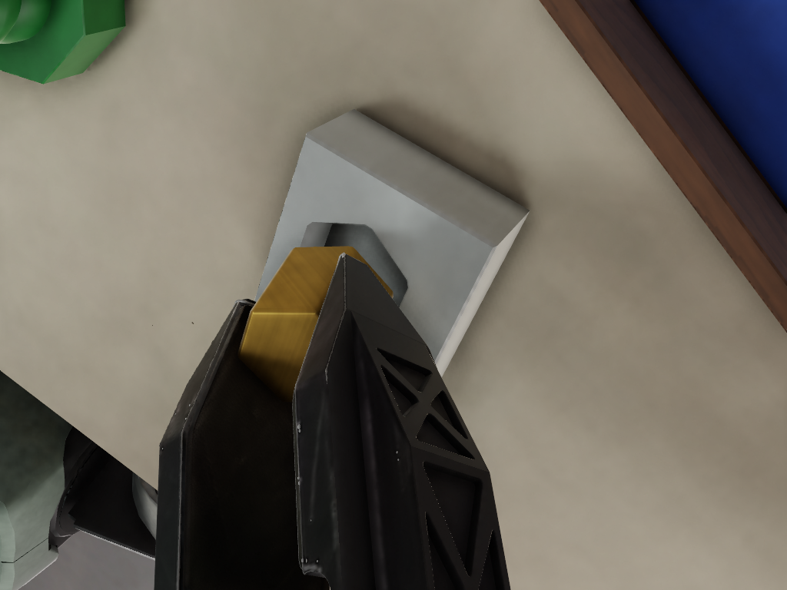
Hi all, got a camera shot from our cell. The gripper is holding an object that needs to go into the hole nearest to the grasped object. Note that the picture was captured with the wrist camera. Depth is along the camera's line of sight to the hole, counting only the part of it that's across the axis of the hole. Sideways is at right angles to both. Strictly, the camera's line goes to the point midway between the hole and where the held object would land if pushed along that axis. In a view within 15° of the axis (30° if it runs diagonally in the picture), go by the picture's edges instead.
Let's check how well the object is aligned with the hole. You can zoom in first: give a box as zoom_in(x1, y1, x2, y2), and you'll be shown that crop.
zoom_in(230, 160, 490, 420)
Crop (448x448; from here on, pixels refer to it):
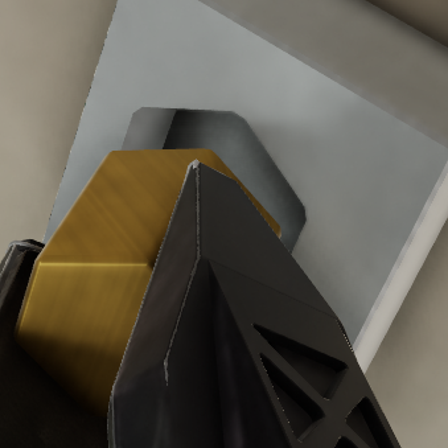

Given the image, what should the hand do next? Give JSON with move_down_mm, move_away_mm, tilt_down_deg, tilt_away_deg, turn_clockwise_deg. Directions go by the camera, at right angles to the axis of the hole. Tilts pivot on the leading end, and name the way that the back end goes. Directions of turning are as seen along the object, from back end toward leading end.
{"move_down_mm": -0.3, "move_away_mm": -0.1, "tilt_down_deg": -14, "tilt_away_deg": 2, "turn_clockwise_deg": 0}

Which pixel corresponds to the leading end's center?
[182, 225]

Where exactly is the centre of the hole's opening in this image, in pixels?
[203, 204]

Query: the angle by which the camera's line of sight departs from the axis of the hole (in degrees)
39°

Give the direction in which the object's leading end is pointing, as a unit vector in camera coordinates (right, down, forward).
[0.26, -0.57, 0.78]

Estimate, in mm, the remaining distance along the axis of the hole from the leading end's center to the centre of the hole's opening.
4.8 mm

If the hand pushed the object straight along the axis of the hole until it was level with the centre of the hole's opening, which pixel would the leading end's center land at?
[204, 207]
